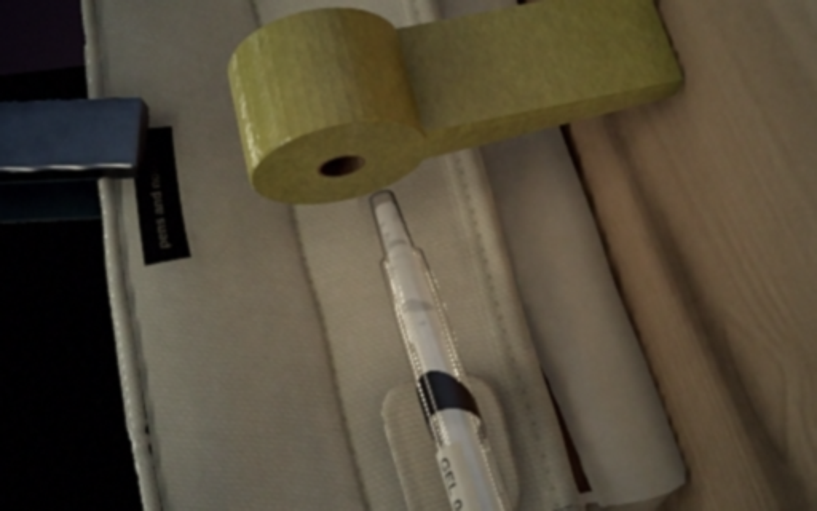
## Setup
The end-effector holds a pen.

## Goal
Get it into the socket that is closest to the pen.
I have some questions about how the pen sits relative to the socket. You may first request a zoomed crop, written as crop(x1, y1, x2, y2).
crop(220, 150, 490, 420)
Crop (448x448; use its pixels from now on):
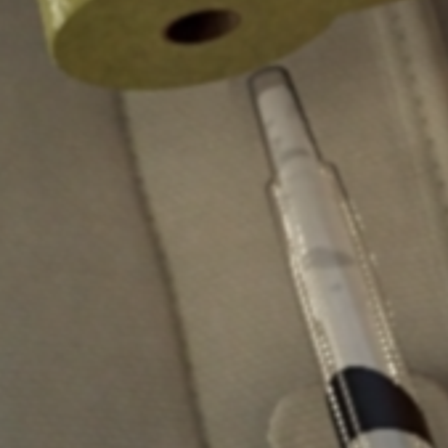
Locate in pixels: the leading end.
[267, 77]
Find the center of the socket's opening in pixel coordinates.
[200, 27]
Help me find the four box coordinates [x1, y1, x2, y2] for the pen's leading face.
[246, 63, 288, 90]
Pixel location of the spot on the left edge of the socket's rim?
[165, 35]
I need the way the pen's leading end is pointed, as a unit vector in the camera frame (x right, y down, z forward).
[-0.27, -0.83, 0.49]
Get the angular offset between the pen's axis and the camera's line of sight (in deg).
57°
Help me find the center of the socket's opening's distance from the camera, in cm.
17.9 cm
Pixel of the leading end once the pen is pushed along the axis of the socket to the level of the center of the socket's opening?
[256, 35]
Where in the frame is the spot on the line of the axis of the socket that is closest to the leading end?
[211, 70]
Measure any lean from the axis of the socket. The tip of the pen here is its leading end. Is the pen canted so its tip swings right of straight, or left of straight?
Left
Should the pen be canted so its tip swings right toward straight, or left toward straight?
Right
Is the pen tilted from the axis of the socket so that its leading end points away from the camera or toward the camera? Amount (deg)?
away, 12°
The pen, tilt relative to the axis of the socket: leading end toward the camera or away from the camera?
away
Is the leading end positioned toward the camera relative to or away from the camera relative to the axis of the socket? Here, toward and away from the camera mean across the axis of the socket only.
away
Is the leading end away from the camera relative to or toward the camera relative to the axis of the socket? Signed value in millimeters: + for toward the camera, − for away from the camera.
-6
